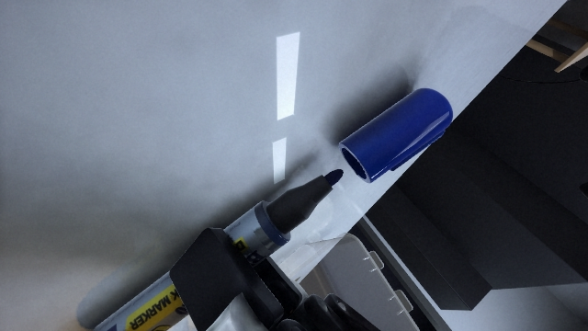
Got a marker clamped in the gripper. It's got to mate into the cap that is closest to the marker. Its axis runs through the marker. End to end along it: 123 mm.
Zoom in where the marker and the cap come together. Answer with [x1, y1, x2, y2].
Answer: [270, 130, 400, 260]
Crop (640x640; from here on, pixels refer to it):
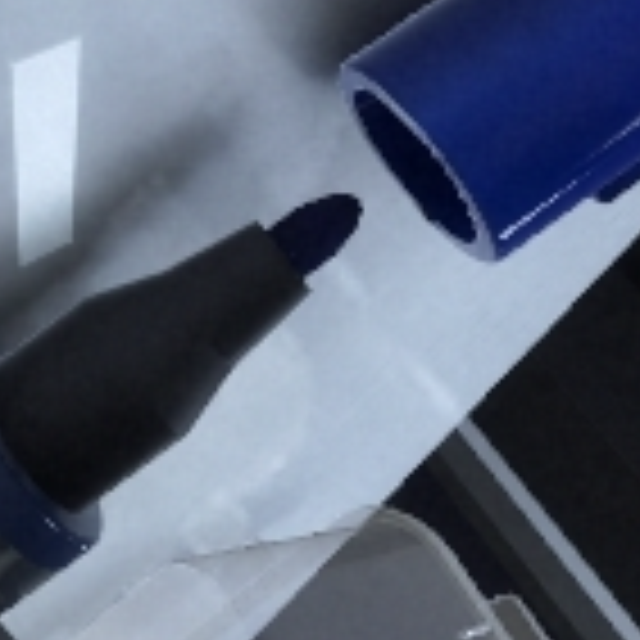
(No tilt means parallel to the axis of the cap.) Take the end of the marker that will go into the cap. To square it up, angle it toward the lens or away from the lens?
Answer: Away from the lens
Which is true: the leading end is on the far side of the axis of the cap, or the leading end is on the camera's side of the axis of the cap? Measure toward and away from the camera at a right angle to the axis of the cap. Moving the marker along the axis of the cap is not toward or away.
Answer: Far side
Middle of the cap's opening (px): (413,165)
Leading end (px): (359,199)
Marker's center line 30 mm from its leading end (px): (42,433)
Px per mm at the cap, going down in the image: 14.1
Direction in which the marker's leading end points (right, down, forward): [0.79, -0.61, -0.08]
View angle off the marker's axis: 85°
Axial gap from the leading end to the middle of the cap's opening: 3.9 mm
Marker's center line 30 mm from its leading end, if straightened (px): (31,430)
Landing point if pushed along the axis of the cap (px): (403,168)
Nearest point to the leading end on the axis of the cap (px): (367,197)
